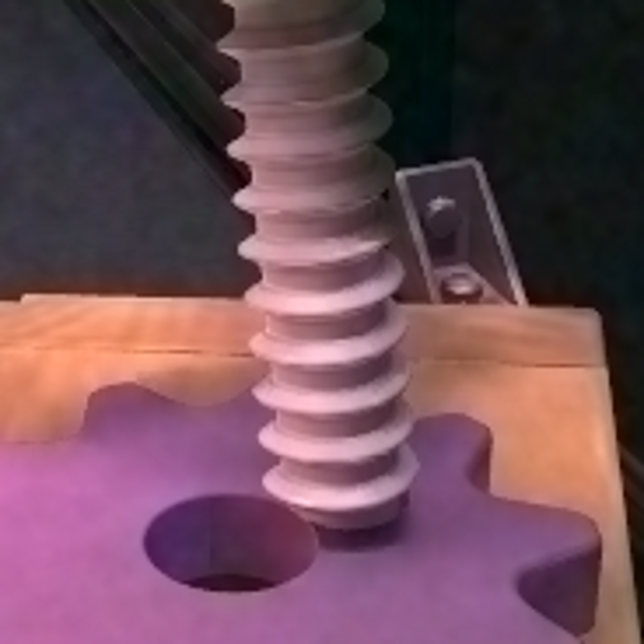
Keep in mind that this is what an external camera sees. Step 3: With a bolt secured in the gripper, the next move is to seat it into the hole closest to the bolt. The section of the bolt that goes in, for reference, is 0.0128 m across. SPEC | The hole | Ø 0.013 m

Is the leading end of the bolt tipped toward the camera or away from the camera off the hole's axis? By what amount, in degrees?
Toward, 7°
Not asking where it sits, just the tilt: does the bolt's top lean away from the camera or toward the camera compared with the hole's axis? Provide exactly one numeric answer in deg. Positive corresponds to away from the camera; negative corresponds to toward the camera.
7
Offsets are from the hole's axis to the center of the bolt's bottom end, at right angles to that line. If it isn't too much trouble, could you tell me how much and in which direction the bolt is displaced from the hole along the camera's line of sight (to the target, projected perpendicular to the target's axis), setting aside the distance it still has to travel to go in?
3.9 mm away from the camera
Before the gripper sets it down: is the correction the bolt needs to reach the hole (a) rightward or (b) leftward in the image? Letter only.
b
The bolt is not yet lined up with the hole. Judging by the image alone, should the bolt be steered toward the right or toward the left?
Toward the left
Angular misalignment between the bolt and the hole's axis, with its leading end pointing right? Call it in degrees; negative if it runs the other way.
5
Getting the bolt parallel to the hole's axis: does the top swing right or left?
Right
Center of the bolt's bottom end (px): (336, 500)
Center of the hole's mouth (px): (230, 540)
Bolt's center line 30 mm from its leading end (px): (303, 141)
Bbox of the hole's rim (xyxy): [145, 493, 317, 591]
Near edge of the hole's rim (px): (228, 591)
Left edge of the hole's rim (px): (143, 538)
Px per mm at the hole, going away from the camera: 7.4
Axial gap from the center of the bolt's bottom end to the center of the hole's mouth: 1.4 mm
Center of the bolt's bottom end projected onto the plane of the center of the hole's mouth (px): (336, 514)
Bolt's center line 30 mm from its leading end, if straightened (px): (339, 155)
